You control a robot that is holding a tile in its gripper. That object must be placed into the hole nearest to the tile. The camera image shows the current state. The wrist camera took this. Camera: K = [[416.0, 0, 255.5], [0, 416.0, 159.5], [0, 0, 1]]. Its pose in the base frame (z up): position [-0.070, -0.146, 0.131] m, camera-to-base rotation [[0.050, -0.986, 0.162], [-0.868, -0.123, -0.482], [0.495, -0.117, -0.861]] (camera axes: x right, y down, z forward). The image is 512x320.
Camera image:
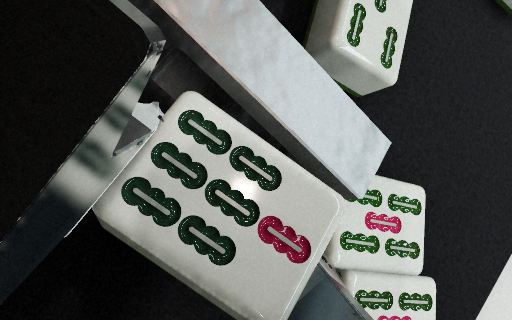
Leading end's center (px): (259, 156)
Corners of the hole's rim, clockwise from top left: (175, 44), (312, 173), (265, 181), (147, 75)
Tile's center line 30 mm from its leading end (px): (186, 263)
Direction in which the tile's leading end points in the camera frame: [0.52, -0.76, 0.39]
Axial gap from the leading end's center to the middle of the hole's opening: 5.9 mm
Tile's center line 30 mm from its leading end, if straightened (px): (187, 263)
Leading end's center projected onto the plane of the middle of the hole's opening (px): (271, 138)

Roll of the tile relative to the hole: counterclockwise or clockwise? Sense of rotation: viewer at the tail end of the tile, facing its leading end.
Counterclockwise

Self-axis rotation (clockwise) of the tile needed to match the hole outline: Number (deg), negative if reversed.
16

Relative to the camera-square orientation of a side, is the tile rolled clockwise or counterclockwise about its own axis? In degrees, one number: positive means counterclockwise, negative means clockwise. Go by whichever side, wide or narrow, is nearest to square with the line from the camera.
-3

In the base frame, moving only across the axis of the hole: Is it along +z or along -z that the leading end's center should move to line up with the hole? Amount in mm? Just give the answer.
-z, 10.3 mm

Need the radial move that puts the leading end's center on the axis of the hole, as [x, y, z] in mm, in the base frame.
[4.7, 7.3, -10.3]

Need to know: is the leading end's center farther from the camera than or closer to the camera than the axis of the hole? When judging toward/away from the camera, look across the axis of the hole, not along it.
Closer

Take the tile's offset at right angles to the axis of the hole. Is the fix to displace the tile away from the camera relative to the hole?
Yes

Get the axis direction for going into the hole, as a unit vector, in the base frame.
[0.84, -0.55, 0.00]
